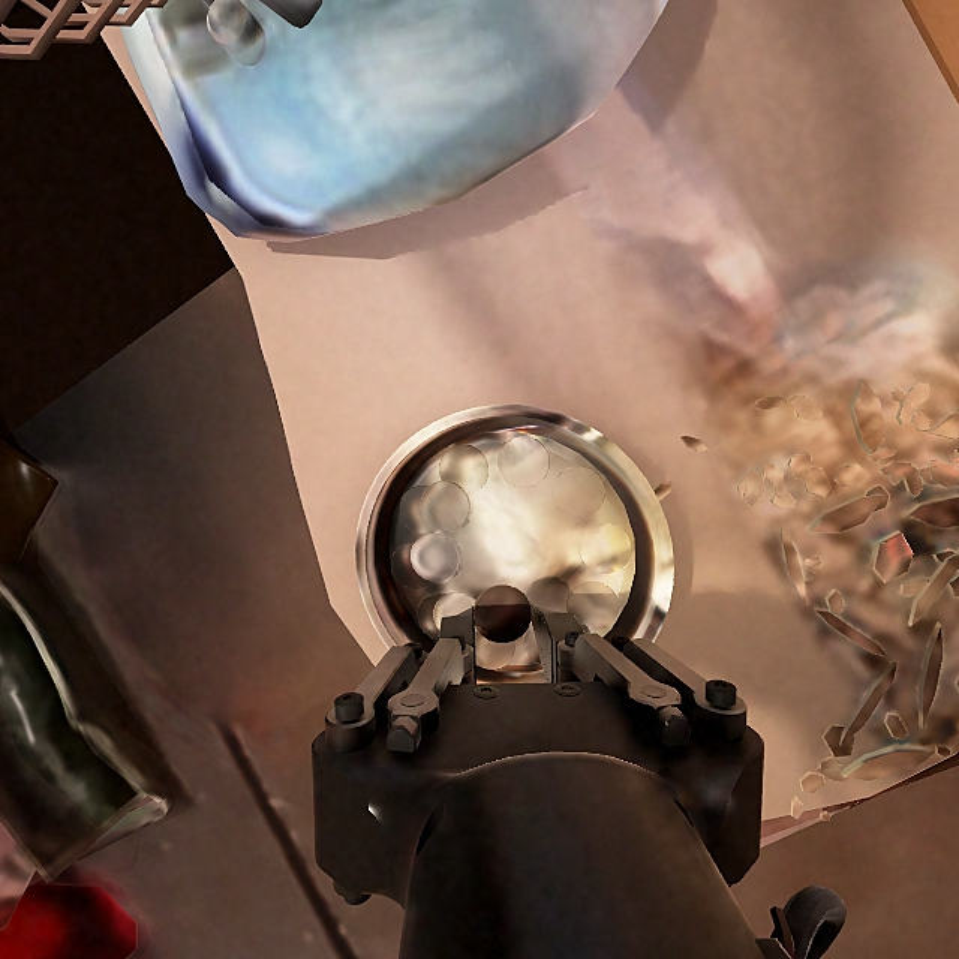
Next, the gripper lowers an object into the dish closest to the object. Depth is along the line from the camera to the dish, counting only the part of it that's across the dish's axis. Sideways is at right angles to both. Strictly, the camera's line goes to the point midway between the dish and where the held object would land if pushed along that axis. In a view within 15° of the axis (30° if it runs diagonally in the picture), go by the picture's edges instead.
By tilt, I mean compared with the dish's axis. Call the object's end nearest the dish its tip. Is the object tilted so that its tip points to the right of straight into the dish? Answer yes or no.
no
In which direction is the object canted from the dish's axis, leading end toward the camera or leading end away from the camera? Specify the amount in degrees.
away, 7°
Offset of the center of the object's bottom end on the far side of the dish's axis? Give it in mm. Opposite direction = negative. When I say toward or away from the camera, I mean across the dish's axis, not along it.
10.7
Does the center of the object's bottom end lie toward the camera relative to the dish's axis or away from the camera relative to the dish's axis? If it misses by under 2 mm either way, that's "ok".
away
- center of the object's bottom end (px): (502, 613)
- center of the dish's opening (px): (505, 566)
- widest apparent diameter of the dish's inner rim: 300 px
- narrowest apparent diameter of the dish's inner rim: 284 px
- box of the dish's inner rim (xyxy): [365, 416, 661, 705]
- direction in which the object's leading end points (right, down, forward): [-0.02, -0.10, 0.99]
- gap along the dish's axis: 26.3 mm
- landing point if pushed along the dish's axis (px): (510, 592)
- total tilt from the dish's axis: 12°
